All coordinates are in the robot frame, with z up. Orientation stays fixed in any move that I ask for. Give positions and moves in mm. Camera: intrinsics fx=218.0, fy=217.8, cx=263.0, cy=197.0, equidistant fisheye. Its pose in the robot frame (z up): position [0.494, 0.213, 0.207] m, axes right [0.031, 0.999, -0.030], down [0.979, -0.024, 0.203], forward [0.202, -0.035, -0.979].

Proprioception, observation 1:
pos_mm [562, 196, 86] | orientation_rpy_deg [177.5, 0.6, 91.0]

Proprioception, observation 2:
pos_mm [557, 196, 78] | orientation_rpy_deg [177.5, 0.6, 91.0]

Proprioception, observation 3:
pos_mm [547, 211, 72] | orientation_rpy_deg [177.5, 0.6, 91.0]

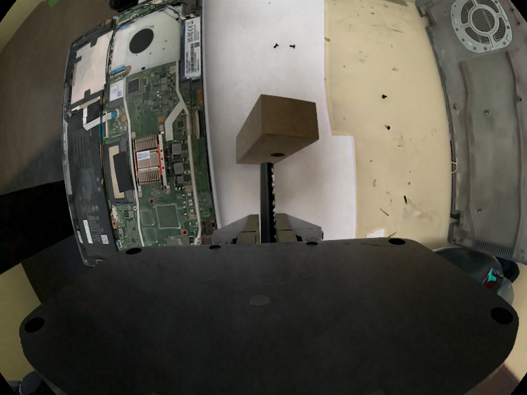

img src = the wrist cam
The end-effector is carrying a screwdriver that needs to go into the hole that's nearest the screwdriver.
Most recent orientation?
[177.5, 0.6, 91.0]
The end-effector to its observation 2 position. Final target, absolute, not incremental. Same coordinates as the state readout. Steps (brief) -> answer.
Now at [547, 211, 72]
Move by [10, -15, 6]
x: 547 + 10 = 557
y: 211 - 15 = 196
z: 72 + 6 = 78
So: [557, 196, 78]
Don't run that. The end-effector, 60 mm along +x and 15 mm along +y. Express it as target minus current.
[60, 15, 0]
